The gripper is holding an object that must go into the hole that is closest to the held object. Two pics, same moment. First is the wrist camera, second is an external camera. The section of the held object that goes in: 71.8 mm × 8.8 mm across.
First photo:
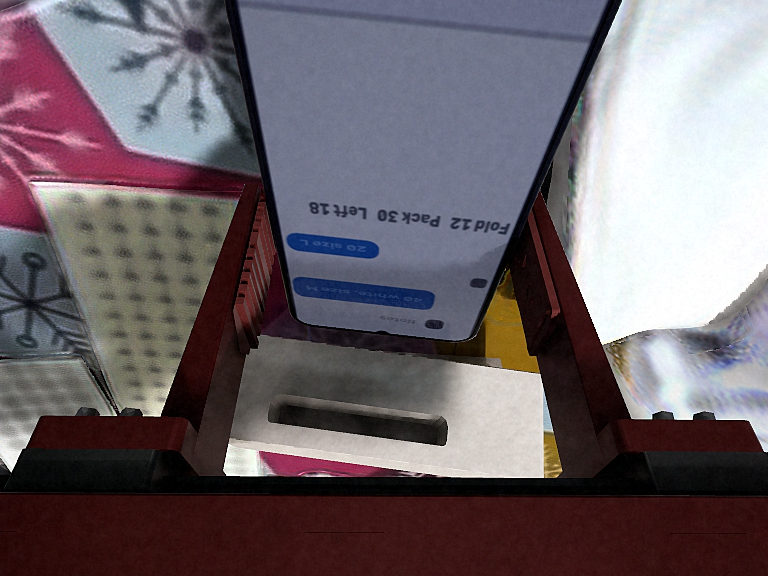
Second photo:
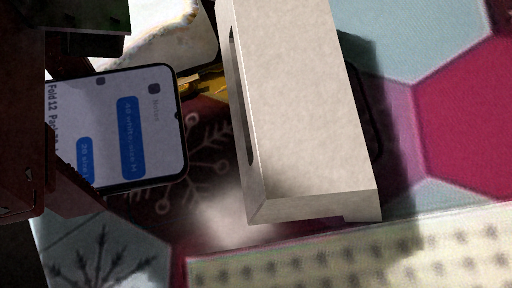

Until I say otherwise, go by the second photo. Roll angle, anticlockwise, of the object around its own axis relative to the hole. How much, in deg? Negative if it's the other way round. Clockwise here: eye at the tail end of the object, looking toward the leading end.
1
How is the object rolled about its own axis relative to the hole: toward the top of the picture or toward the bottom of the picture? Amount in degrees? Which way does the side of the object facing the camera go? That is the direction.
Up, 1 degree
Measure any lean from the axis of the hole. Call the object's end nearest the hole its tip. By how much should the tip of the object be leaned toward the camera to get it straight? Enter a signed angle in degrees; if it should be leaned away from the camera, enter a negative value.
-9°
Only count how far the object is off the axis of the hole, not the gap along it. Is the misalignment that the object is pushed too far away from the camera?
Yes
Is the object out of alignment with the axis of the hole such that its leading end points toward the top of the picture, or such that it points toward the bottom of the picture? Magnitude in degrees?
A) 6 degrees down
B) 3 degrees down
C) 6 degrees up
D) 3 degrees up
C
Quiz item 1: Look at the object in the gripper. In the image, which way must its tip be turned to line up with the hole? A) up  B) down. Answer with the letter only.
B
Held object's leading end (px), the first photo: (382, 327)
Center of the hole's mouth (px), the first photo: (358, 419)
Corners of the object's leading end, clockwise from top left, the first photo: (305, 309), (461, 327), (461, 345), (302, 327)
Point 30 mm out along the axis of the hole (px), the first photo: (359, 407)
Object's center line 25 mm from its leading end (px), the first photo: (386, 292)
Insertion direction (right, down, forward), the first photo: [-0.06, 0.39, 0.92]
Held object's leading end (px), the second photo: (182, 118)
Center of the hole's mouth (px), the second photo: (240, 93)
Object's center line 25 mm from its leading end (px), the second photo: (136, 125)
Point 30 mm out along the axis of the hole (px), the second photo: (179, 96)
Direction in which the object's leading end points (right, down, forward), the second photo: [0.98, -0.17, 0.07]
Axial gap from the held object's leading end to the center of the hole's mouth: 26.2 mm
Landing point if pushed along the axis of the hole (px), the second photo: (229, 115)
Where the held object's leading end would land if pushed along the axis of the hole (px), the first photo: (379, 346)
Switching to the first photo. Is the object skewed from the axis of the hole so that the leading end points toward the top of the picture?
No
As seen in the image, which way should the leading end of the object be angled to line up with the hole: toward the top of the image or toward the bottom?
top
